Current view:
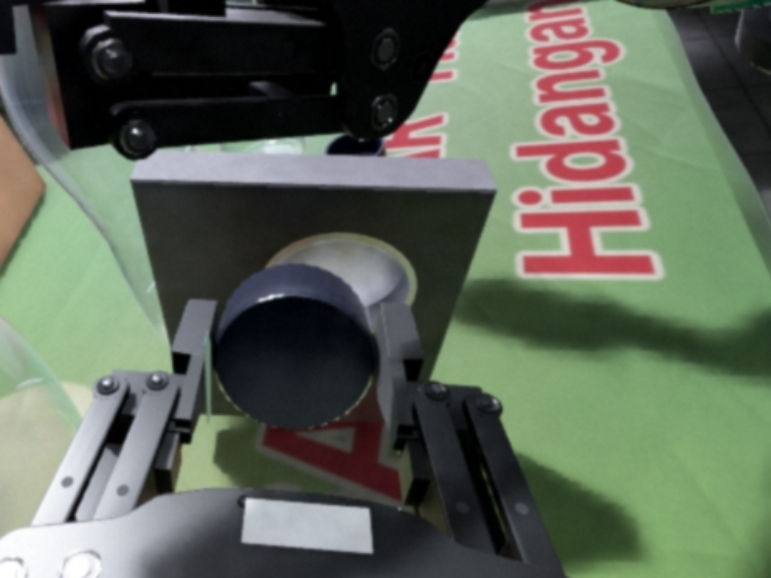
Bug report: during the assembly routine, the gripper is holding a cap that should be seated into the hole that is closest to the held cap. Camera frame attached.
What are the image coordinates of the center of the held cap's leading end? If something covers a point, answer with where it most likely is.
(294, 330)

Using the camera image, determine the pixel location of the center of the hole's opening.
(337, 291)

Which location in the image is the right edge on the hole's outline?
(408, 291)

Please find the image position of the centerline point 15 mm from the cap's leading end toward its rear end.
(293, 360)

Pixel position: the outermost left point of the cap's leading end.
(221, 331)

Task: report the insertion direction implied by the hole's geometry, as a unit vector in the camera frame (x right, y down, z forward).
[0.05, -0.71, 0.70]

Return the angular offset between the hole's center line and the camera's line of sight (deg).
47°

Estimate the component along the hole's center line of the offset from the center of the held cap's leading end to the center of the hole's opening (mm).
26 mm

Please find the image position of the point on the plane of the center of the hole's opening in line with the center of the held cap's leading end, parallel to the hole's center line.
(297, 264)

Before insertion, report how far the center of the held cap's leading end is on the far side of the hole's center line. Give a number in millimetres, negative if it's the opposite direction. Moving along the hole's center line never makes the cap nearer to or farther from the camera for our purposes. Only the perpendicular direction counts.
-12

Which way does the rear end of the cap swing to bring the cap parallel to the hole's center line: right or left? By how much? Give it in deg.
left, 1°

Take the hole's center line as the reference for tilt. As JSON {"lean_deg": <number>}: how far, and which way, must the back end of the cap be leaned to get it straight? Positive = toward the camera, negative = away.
{"lean_deg": -22}

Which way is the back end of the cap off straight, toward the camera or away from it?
Toward the camera, by 22°.
